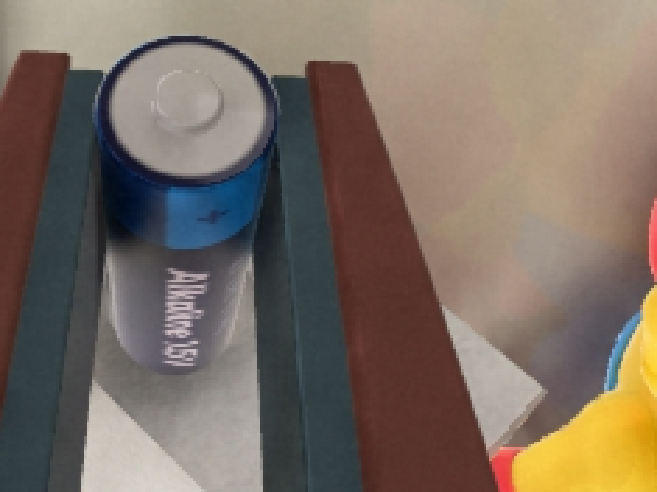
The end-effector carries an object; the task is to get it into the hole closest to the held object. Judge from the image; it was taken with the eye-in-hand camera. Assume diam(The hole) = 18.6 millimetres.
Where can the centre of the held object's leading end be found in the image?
[174, 319]
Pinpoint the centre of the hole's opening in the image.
[179, 293]
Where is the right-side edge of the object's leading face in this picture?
[234, 322]
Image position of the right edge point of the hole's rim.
[255, 297]
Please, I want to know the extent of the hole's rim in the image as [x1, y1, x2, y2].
[103, 230, 254, 362]
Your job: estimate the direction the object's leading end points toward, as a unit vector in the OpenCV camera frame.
[-0.02, 0.52, 0.86]
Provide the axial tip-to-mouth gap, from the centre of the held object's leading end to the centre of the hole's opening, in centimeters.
0.32 cm
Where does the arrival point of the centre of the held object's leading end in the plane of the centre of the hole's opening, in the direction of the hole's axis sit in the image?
[173, 331]
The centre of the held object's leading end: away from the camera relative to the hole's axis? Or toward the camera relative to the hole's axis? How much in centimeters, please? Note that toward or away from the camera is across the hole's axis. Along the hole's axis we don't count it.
toward, 0.53 cm
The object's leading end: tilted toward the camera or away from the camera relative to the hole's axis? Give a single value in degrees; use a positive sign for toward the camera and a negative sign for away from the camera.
-9
